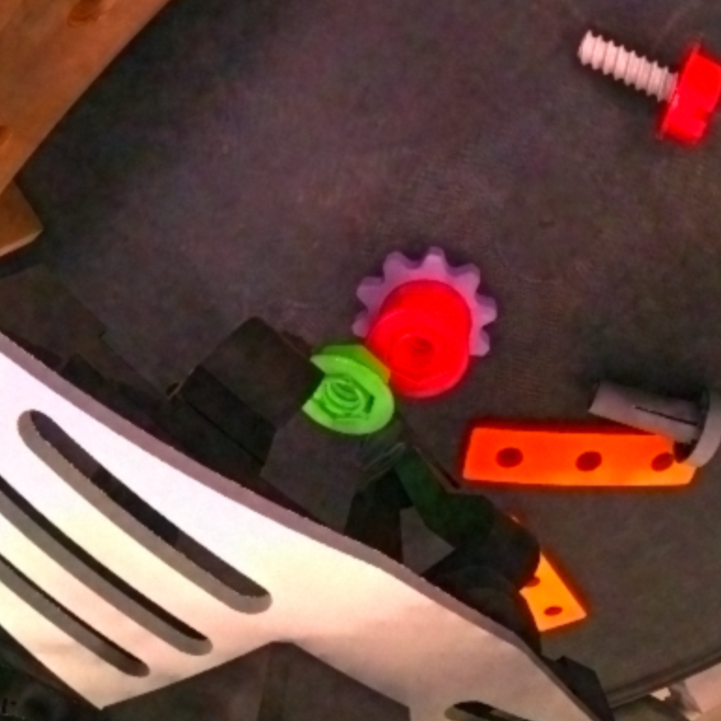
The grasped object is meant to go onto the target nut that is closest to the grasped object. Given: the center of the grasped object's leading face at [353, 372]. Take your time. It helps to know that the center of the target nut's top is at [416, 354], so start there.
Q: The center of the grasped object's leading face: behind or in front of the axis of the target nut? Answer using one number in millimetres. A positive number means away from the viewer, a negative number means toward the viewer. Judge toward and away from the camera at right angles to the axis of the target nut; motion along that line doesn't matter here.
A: 12.1
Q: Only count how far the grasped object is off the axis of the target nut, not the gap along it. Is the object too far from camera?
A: Yes
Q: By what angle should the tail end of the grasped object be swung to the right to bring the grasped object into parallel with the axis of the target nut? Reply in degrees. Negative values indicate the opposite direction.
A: 4
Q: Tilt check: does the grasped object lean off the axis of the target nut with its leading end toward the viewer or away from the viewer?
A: Toward
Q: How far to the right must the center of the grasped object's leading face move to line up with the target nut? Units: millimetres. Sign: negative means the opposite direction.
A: 18.1
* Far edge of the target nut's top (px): [401, 396]
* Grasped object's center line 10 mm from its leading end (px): [343, 392]
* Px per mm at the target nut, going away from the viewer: 2.6
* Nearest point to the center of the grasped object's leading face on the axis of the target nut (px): [415, 358]
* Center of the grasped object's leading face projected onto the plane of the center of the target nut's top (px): [354, 369]
